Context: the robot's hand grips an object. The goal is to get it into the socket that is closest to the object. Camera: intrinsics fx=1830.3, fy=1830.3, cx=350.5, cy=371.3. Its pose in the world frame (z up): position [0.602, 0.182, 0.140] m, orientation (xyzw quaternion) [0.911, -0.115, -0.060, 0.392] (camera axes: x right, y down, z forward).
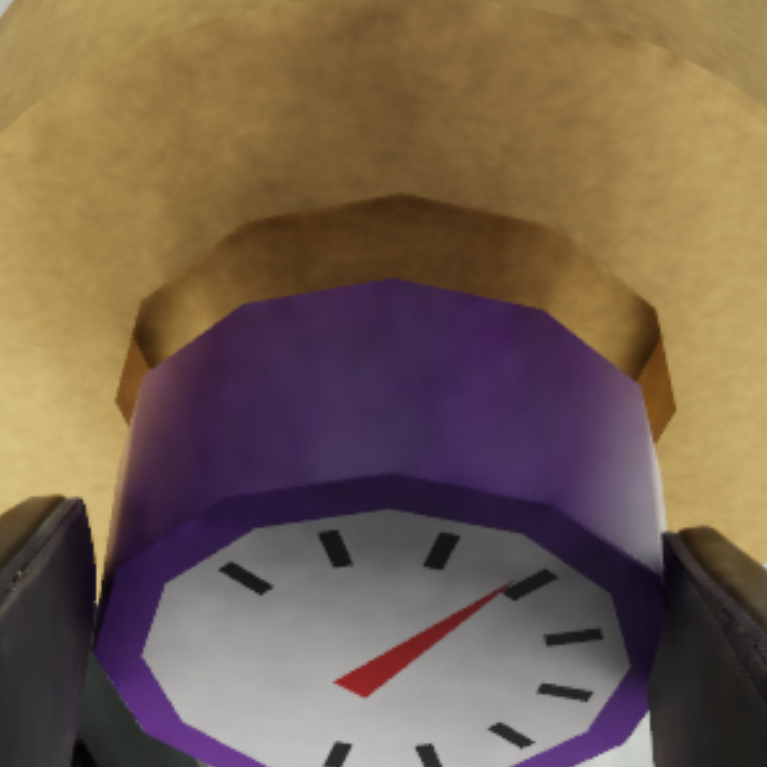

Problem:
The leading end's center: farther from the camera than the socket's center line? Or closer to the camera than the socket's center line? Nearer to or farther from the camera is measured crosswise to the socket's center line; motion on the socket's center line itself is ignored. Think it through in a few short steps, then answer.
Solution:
Leading end at x=389, y=469, socket at x=395, y=405
Gap along the axis ≈ 12.2 mm
Pushed straight in, it lands at x=389, y=368
Its miss has a component of 37.1 px closer to the camera
Scale that way ≈ 7.27 px/mm
Offset = 37.1 / 7.27 = 5.1 mm
Answer: closer
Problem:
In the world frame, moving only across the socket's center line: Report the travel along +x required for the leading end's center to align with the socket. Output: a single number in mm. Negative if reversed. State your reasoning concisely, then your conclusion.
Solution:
Move right ≈ 0.5 mm, along [0.97, -0.24, 0.00]
Move farther from the camera ≈ 5.1 mm, along [-0.24, -0.97, 0.00]
x: 0.5 × 0.97 + 5.1 × -0.24 = -0.7 mm
Answer: -0.7
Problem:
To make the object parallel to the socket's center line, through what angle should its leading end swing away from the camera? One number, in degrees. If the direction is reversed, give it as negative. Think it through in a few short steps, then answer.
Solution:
If it were straight, the object would be seen about 50° from end-on
It's seen about 50° from end-on
Its back end leans 50 - 50 = 0°
Answer: 0
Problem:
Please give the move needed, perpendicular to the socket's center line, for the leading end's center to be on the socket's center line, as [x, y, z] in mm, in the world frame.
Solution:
[-0.7, -5.1, 0.0]
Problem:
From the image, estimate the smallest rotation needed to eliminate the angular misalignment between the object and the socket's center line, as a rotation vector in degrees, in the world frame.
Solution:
[0, 1, 0]
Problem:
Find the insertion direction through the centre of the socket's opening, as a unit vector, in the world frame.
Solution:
[0.00, 0.00, -1.00]
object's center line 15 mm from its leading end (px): x=386, y=609
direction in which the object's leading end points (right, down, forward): [0.03, -0.74, 0.68]
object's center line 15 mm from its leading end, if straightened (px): x=388, y=608
